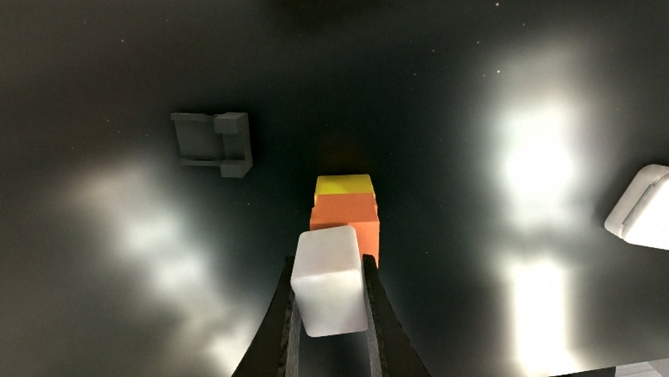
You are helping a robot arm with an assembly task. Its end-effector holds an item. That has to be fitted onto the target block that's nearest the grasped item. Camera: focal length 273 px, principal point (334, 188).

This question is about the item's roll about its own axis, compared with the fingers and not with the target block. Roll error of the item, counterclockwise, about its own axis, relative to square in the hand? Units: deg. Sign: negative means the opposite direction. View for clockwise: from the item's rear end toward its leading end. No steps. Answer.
+9
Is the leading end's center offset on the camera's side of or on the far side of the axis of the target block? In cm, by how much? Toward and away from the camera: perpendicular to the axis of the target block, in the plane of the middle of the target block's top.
0.02 cm to the camera's side
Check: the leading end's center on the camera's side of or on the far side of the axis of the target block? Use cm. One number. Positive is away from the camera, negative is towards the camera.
-0.02
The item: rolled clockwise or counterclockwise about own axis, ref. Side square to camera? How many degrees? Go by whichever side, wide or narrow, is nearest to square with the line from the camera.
11 degrees counterclockwise
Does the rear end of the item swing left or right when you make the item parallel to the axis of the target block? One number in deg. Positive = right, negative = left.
-1
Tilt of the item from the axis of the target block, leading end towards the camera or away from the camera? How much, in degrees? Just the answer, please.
0 degrees
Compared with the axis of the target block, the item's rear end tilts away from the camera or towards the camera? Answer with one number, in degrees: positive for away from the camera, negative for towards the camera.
0
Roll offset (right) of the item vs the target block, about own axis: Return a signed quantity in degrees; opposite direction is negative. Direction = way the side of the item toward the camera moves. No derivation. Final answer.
-8
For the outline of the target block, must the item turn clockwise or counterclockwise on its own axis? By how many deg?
8 degrees clockwise
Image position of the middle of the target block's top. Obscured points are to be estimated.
(345, 252)
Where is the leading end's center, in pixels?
(332, 255)
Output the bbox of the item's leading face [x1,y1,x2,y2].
[298, 223, 363, 284]
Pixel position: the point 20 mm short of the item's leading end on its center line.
(331, 285)
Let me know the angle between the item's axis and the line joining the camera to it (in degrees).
38
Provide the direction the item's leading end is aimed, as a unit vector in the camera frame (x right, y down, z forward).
[0.00, -0.41, 0.91]
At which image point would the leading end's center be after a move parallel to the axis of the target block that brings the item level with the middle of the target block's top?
(332, 252)
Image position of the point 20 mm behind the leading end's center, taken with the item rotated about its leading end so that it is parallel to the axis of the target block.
(331, 285)
